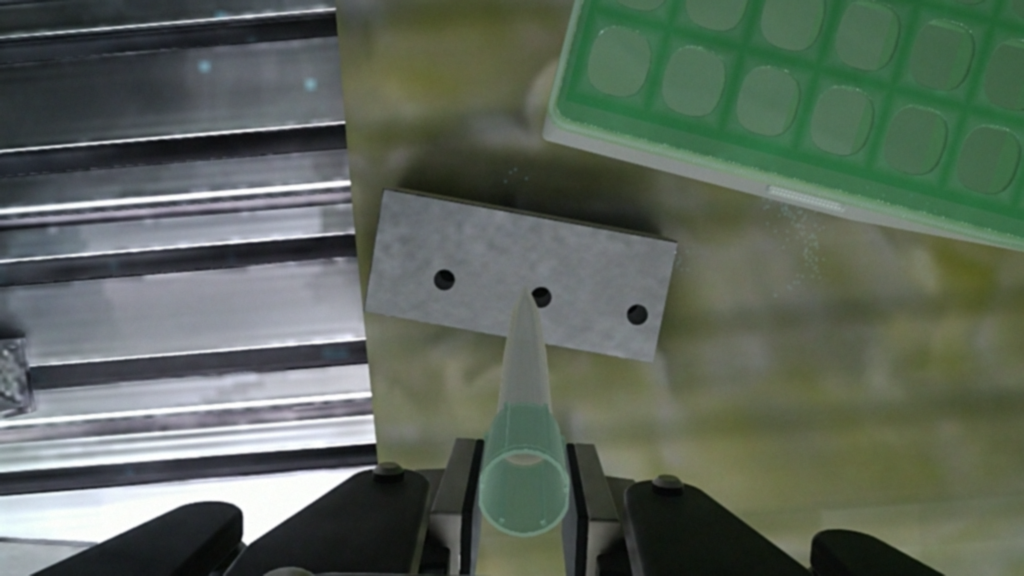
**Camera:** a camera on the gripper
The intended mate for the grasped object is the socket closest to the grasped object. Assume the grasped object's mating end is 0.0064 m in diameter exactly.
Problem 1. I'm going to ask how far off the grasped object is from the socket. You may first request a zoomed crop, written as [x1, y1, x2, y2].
[480, 240, 580, 340]
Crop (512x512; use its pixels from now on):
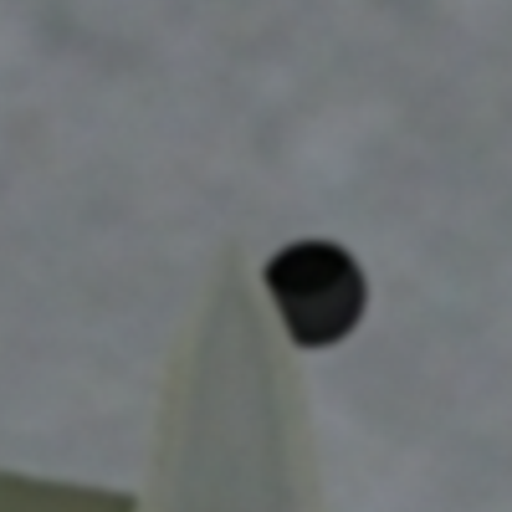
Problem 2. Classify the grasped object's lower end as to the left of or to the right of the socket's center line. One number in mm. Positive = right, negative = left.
-5
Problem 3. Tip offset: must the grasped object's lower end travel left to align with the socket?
no
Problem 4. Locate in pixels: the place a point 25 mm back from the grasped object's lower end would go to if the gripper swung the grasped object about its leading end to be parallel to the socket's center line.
(239, 304)
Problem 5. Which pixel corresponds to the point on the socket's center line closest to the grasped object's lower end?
(316, 310)
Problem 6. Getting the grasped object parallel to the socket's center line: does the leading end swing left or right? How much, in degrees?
1° left
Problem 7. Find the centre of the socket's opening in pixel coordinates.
(312, 294)
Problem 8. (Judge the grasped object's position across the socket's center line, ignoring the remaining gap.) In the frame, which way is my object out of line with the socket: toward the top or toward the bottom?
top
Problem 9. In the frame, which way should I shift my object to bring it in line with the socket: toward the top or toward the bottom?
bottom
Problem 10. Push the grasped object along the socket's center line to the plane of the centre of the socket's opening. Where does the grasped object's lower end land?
(232, 234)
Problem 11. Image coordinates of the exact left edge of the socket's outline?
(258, 294)
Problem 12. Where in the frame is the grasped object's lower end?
(233, 250)
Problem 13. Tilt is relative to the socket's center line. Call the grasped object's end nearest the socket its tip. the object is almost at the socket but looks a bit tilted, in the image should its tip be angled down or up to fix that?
its tip should be angled down.
